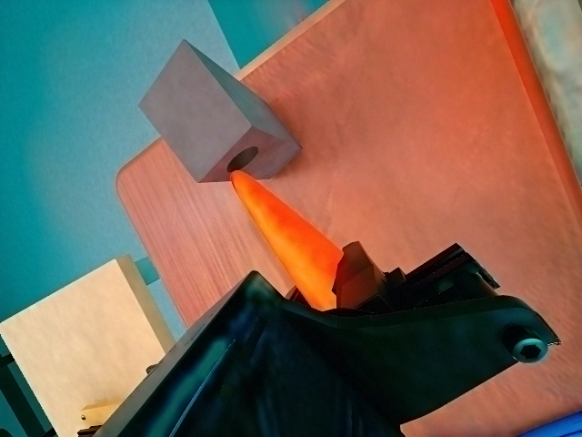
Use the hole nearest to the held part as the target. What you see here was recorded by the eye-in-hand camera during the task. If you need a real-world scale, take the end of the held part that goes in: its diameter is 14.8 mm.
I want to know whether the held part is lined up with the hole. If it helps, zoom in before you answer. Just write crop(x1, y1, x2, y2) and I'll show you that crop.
crop(160, 120, 320, 280)
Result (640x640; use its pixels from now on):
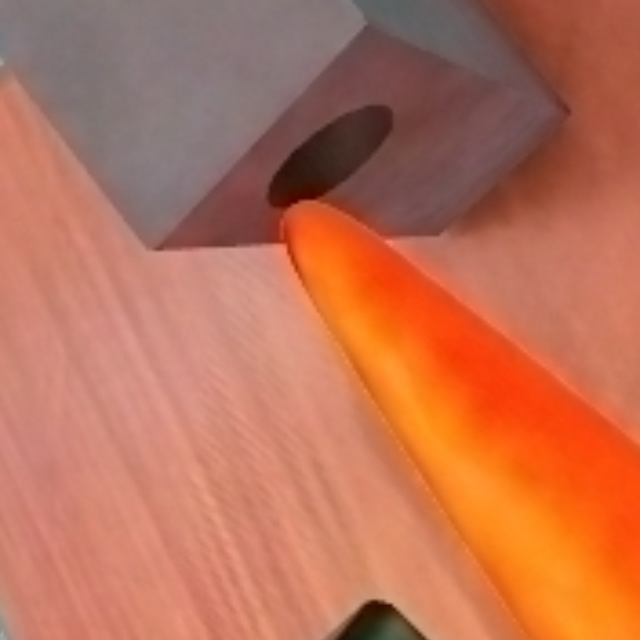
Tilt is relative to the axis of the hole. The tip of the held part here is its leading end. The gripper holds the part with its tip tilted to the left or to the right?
The tip is tilted to the left.
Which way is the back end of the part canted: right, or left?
It's canted right.
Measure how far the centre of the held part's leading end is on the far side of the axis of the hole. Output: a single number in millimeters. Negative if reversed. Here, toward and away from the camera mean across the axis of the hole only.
-0.7
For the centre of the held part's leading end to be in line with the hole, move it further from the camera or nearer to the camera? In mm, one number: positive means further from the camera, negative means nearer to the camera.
0.7
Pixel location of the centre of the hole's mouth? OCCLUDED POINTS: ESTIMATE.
(331, 158)
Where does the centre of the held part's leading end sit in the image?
(291, 208)
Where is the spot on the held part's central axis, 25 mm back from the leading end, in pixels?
(430, 363)
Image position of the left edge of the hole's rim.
(270, 205)
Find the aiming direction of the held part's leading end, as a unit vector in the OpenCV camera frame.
[-0.67, -0.74, 0.04]
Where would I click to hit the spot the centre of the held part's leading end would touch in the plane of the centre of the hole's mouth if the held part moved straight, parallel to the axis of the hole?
(280, 194)
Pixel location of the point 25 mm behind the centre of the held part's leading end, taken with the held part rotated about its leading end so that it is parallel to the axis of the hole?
(419, 373)
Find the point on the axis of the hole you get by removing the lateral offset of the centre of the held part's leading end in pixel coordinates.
(342, 172)
